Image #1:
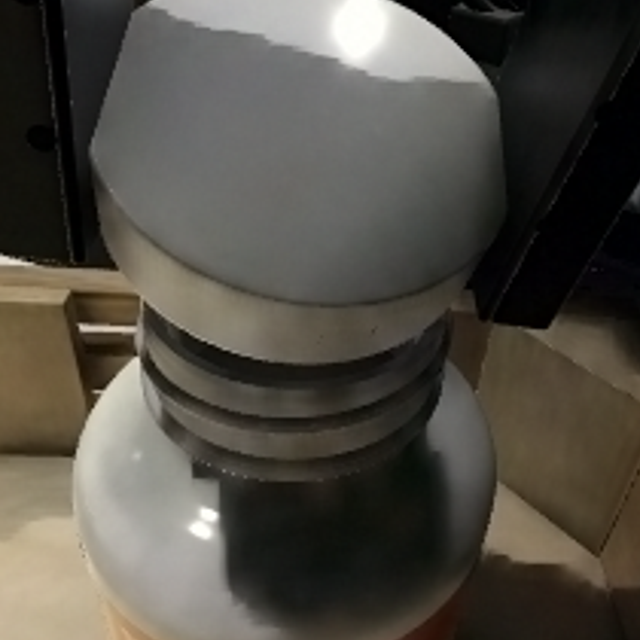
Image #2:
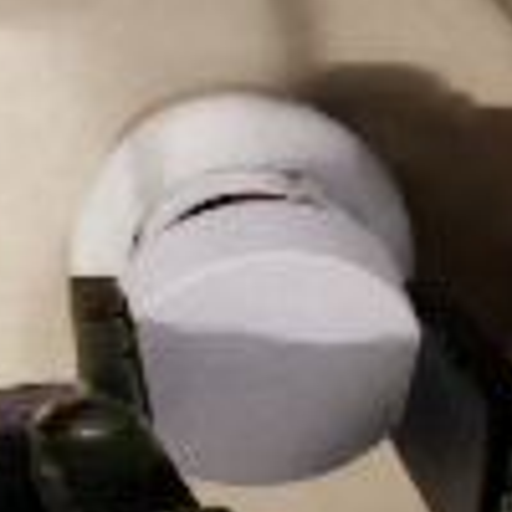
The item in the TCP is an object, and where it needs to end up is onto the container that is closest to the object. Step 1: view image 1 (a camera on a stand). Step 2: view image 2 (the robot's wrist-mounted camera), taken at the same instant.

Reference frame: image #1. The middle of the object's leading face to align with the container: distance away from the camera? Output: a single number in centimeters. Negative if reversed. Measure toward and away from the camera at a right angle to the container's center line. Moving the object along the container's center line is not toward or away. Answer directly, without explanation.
0.03
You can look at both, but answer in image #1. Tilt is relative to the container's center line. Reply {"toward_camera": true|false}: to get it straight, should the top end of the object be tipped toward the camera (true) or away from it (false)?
{"toward_camera": false}
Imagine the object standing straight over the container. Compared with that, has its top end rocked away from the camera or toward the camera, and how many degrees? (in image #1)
Toward the camera, 26 degrees.
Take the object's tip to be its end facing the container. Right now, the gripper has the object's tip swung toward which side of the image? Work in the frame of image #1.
Left
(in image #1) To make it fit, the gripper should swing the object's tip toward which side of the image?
Right
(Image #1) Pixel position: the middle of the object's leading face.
[301, 187]
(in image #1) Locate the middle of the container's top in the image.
[298, 283]
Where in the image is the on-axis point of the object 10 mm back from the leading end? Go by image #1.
[315, 122]
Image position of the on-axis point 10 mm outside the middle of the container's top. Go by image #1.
[300, 207]
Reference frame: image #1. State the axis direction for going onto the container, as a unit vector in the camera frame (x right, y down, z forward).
[-0.11, 0.82, 0.56]
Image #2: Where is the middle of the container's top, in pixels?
[248, 298]
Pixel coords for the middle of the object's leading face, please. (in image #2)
[253, 322]
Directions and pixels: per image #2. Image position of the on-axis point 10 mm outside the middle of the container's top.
[252, 315]
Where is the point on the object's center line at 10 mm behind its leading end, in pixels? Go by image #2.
[266, 372]
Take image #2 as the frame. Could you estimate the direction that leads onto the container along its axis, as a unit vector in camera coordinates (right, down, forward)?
[0.14, -0.11, 0.98]
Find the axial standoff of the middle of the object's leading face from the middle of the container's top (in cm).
1.26 cm
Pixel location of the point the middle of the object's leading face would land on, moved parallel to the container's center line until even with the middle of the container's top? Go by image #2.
[248, 300]
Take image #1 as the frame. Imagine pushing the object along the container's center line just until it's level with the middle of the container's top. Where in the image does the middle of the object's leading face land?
[298, 284]
